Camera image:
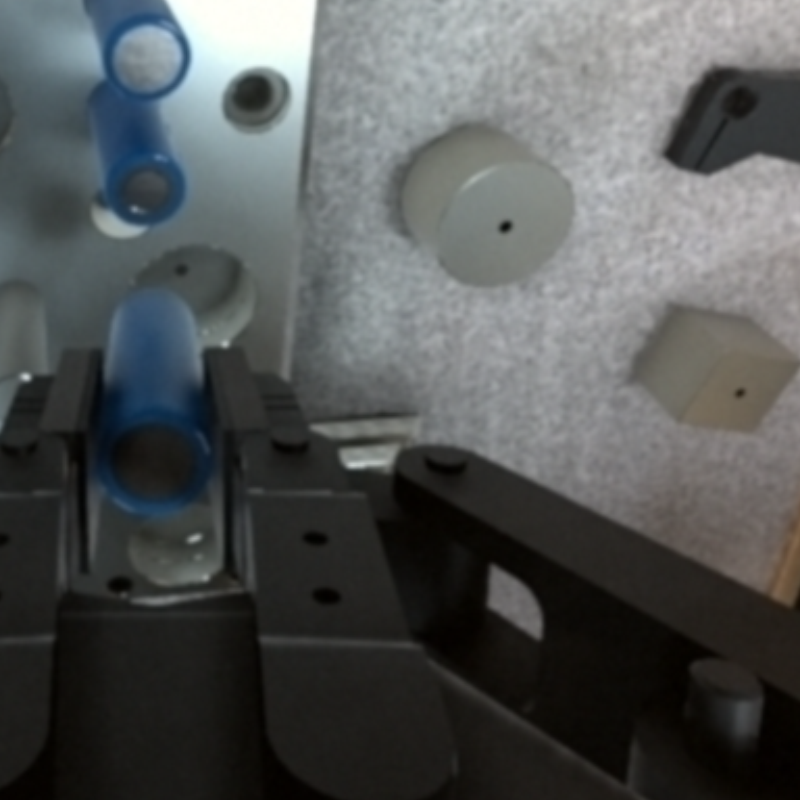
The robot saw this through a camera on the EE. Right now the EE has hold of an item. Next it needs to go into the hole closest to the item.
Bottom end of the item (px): (153, 327)
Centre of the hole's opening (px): (124, 209)
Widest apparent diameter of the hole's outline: 67 px
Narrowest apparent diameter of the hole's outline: 58 px
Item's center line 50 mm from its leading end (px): (153, 425)
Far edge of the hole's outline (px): (131, 237)
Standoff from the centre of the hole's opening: 58 mm
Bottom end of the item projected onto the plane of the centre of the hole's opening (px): (124, 206)
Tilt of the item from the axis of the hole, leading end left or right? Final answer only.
Right
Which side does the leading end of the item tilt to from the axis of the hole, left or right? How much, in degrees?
Right, 4.3°
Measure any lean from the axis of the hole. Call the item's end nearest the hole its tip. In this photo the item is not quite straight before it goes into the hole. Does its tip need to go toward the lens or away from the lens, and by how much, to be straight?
Toward the lens, 17.4°
